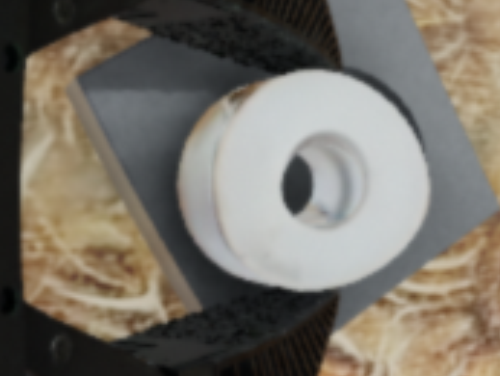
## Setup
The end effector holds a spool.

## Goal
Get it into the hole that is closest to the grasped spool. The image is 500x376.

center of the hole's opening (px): (339, 164)
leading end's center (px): (280, 185)
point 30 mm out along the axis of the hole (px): (390, 162)
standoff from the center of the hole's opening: 4.0 mm
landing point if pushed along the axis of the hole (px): (275, 185)
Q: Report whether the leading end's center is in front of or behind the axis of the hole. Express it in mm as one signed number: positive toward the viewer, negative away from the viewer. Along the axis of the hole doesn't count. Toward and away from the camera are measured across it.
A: 18.8
